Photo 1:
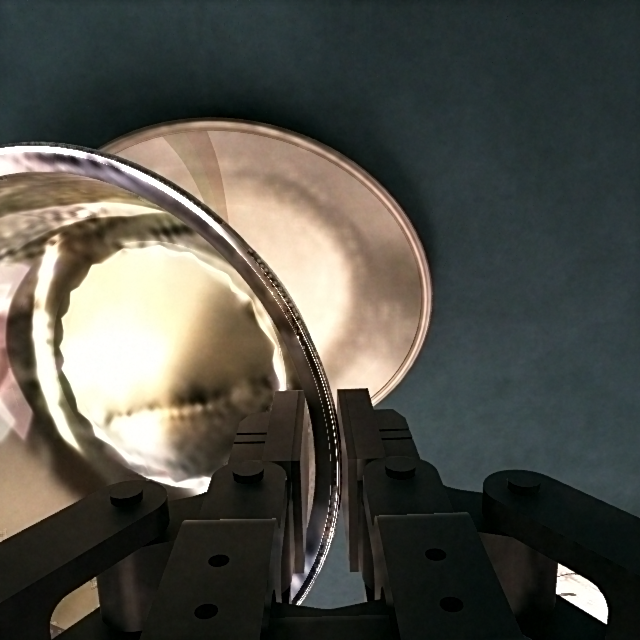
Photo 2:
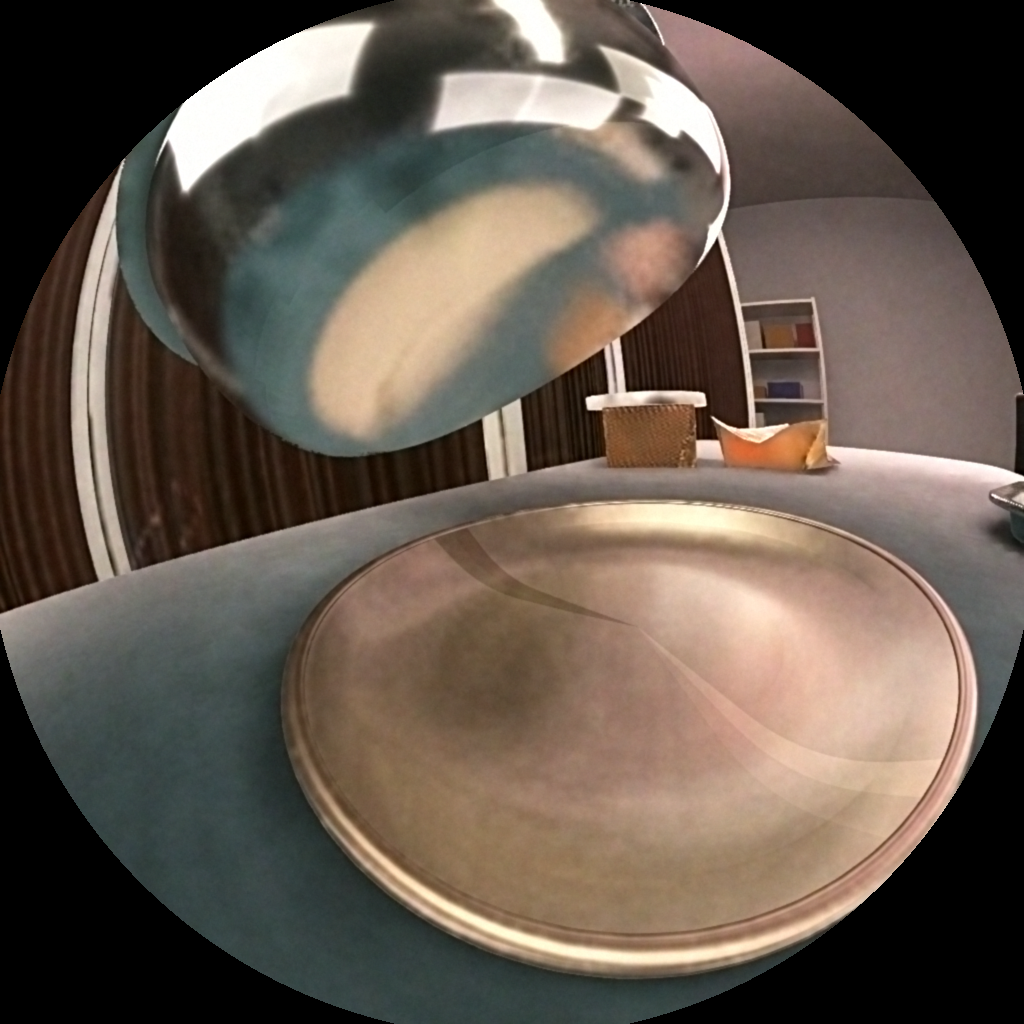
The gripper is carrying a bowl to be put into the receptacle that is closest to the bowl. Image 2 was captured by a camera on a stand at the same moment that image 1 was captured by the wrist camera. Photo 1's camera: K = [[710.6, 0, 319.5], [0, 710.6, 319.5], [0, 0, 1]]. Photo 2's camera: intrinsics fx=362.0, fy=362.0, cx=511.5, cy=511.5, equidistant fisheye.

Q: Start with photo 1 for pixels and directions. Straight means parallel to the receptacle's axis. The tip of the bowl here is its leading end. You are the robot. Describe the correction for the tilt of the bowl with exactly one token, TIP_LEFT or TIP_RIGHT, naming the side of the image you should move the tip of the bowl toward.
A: TIP_LEFT
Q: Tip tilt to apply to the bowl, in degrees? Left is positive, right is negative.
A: +21.4°
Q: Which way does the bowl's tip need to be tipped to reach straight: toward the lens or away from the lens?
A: Toward the lens, by 15.9°.
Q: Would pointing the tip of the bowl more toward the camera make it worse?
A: No
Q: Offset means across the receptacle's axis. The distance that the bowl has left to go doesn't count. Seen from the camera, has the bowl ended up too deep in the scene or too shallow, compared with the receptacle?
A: Too shallow
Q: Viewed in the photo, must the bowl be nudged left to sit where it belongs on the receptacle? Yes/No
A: No
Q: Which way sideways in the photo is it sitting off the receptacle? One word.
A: left
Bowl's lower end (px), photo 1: x=166, y=368
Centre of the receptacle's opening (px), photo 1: x=232, y=309
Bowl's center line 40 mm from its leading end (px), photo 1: x=79, y=426
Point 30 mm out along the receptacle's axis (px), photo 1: x=219, y=368
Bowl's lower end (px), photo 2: x=540, y=351
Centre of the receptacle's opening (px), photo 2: x=640, y=569
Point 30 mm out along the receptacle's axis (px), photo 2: x=638, y=419
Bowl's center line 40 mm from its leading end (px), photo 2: x=442, y=216
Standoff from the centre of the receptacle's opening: 44.0 mm
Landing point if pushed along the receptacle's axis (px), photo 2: x=557, y=573
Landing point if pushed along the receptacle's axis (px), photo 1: x=193, y=279
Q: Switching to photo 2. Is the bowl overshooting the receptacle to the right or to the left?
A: left
